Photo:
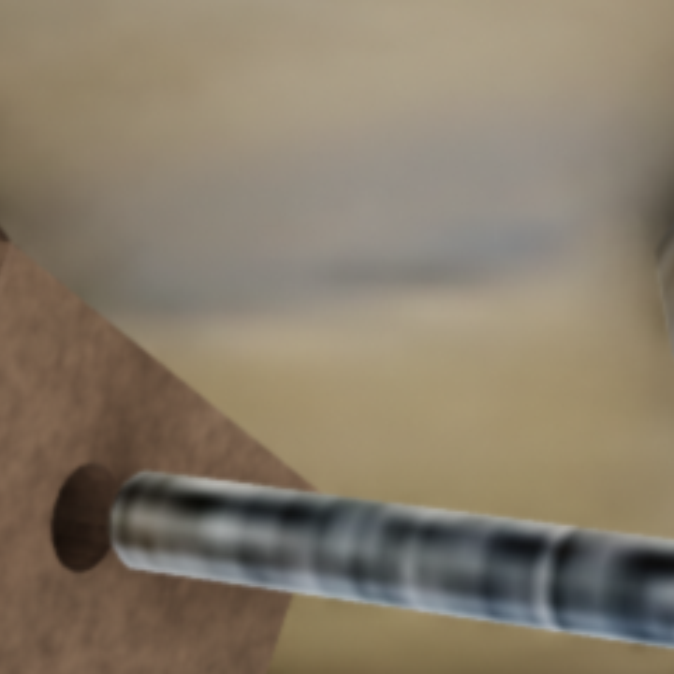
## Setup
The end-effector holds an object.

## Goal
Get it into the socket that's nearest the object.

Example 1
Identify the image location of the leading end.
(130, 518)
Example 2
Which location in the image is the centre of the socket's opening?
(86, 517)
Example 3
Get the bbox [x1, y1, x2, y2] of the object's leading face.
[101, 469, 158, 566]
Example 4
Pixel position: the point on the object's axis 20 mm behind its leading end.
(350, 548)
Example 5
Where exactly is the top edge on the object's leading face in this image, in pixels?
(138, 469)
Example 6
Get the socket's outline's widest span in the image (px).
112 px
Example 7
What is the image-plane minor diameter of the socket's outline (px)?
67 px
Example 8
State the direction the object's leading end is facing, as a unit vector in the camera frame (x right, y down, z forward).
[-0.91, -0.10, 0.40]
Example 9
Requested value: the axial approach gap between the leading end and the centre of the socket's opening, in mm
3.1 mm
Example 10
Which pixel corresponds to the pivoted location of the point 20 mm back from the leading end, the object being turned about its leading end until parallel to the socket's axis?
(345, 558)
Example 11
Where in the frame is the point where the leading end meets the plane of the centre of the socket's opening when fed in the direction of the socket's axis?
(99, 512)
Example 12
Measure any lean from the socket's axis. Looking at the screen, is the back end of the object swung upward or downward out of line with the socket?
upward
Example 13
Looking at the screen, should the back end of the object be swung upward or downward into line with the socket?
downward
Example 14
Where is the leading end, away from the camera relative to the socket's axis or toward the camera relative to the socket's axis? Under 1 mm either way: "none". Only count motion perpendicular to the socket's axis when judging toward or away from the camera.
Away
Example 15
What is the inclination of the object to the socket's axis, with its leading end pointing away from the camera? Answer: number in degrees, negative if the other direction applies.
-1
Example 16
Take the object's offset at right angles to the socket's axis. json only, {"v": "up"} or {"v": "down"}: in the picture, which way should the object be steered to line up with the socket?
{"v": "down"}
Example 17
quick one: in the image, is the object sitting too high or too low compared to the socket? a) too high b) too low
a
